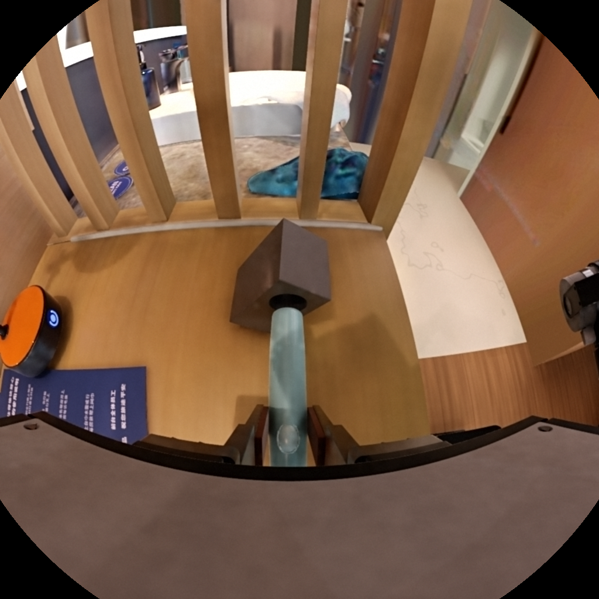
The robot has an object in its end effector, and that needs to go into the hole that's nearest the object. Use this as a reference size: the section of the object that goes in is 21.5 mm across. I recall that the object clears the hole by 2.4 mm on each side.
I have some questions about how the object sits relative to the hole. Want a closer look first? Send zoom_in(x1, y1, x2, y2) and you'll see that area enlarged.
zoom_in(210, 260, 370, 420)
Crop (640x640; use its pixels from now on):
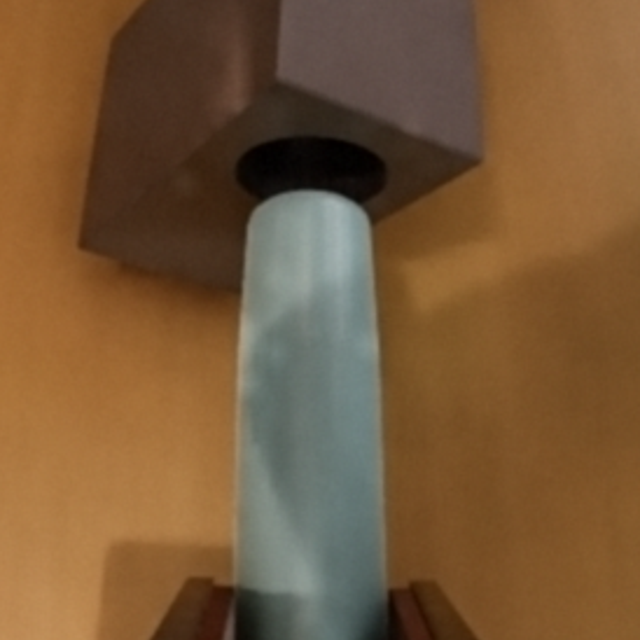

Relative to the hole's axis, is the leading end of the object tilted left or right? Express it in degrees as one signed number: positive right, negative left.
-2

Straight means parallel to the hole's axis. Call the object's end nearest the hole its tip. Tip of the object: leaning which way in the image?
Left

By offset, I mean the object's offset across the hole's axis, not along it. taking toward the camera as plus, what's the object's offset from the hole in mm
+3.1 mm
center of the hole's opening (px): (311, 176)
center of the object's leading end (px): (309, 211)
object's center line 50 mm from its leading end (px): (309, 517)
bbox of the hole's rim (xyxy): [234, 136, 388, 210]
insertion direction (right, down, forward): [0.01, -0.87, 0.49]
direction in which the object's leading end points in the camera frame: [-0.02, -0.87, 0.49]
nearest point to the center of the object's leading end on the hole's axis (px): (310, 220)
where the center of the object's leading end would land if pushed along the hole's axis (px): (310, 167)
